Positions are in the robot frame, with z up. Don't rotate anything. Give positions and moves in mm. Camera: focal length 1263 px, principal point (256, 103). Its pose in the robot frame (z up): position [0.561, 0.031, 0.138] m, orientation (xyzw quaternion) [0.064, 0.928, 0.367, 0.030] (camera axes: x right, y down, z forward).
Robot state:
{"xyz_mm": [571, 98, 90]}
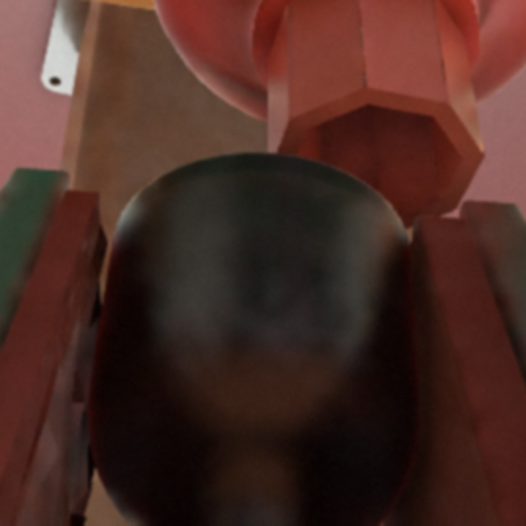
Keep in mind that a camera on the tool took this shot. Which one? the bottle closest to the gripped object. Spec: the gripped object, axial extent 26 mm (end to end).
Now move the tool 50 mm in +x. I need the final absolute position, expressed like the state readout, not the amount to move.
[621, 98, 90]
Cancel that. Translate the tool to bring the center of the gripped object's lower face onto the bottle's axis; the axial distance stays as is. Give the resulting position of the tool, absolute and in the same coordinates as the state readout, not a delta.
[563, 99, 90]
